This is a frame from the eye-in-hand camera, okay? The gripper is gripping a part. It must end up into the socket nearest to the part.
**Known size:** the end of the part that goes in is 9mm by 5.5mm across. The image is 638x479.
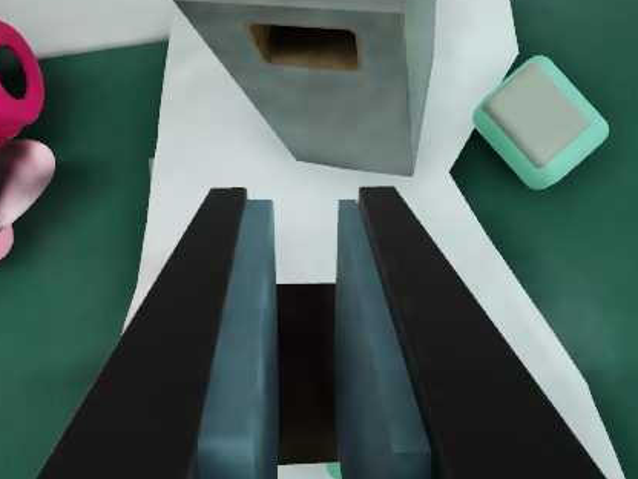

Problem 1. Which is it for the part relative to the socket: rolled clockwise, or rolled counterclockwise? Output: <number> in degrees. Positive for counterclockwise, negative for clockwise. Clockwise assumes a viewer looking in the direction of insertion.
-18
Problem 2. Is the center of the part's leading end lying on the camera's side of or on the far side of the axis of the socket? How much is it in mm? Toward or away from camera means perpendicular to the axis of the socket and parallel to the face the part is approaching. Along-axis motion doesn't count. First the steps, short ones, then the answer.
Leading end at (304, 283), socket at (306, 48)
Gap along the axis ≈ 30.7 mm
Pushed straight in, it lands at (344, 58)
Its miss has a component of 2.1 px away from the camera
Scale that way ≈ 3.41 px/mm
Offset = 2.1 / 3.41 = 0.6 mm
Answer: 0.6 mm to the far side
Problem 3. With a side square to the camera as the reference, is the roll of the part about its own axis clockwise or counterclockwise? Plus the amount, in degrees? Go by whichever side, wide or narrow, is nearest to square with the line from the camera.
6° clockwise
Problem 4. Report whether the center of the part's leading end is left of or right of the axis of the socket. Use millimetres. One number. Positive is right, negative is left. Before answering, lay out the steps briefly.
Leading end at (304, 283), socket at (306, 48)
Gap along the axis ≈ 30.7 mm
Pushed straight in, it lands at (344, 58)
Its miss has a component of 39.3 px right
Scale that way ≈ 7.5 px/mm
Offset = 39.3 / 7.5 = 5.2 mm
Answer: 5.2
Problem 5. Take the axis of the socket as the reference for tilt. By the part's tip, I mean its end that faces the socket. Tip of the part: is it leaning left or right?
Left.
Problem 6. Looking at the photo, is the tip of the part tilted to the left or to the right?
To the left.
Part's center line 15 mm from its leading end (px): (306, 397)
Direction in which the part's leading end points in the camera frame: [-0.02, -1.00, 0.01]
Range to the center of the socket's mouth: 7.9 cm
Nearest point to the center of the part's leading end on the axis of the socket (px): (265, 276)
